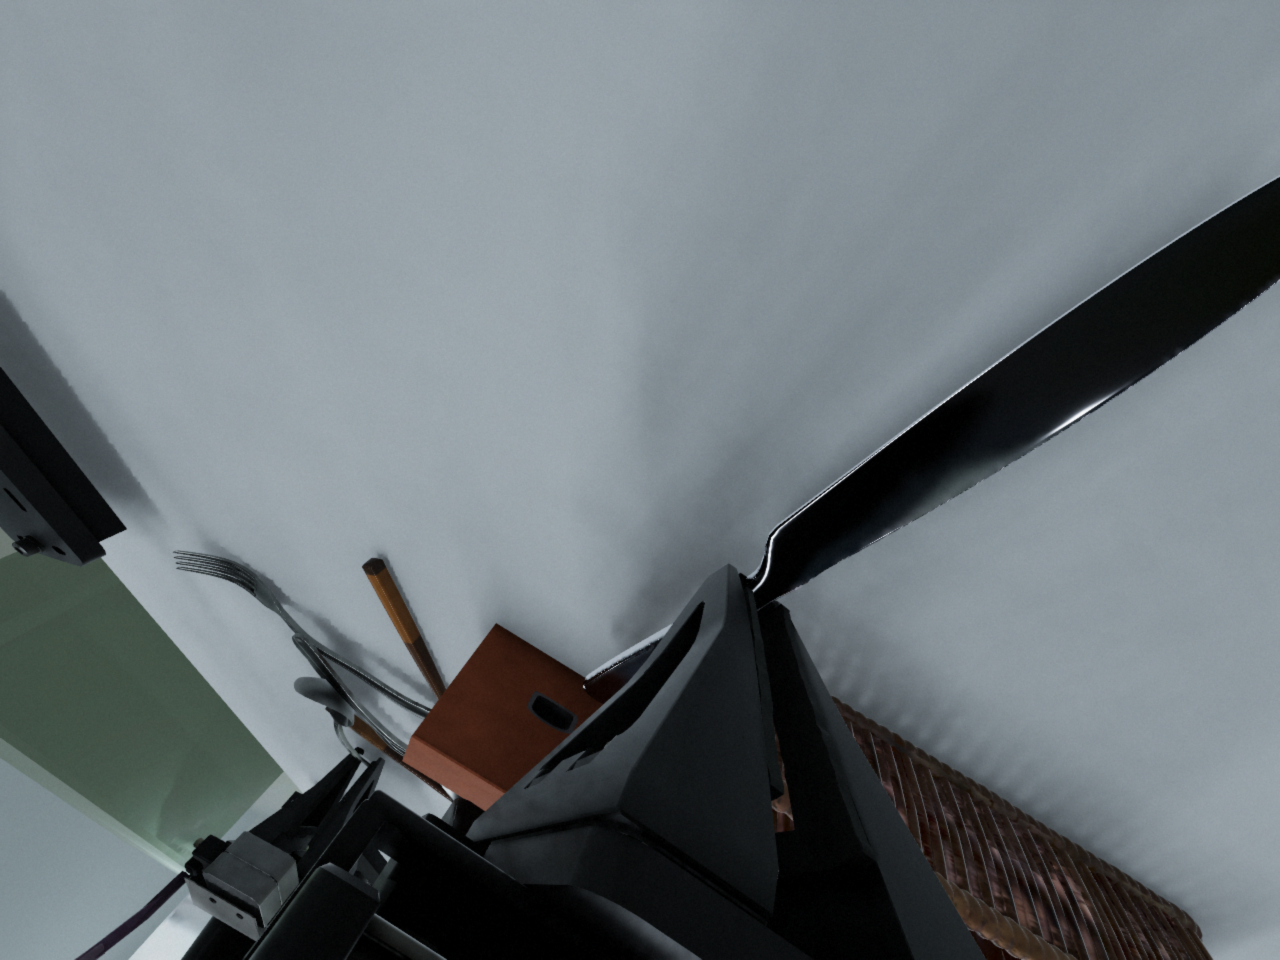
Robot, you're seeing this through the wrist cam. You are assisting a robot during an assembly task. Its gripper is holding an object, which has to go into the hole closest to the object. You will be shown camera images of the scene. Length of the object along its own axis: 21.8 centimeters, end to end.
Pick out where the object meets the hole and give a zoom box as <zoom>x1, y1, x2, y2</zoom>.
<zoom>520, 640, 670, 790</zoom>
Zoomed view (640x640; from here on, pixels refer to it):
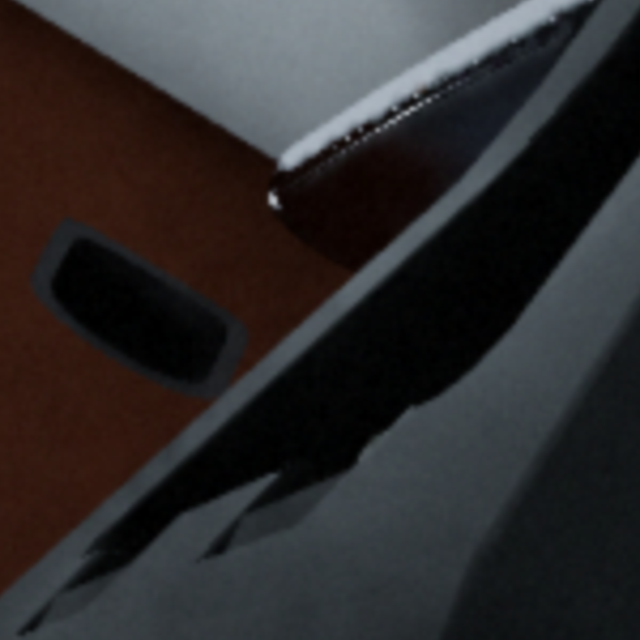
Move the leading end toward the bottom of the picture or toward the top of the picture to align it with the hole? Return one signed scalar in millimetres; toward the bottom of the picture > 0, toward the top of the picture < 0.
-1.9
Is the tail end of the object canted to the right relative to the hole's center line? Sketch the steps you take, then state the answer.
Leading end at (314, 235)
30 mm back along its center line: (462, 138)
If it were straight, that would be at (438, 102)
The difference has a component of 26.7 px to the right
At about 10.37 px/mm, that's 26.7 / 10.37 = 2.6 mm
Its tail end leans asin(2.6 / 30) = 5° that way, so its leading end points to the left
Answer: yes
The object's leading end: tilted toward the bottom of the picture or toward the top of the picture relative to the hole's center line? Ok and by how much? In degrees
up, 5°
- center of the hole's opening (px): (138, 313)
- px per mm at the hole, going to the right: 9.0
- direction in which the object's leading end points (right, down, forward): [-0.51, 0.60, 0.62]
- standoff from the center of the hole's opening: 30.1 mm
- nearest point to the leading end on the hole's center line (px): (234, 198)
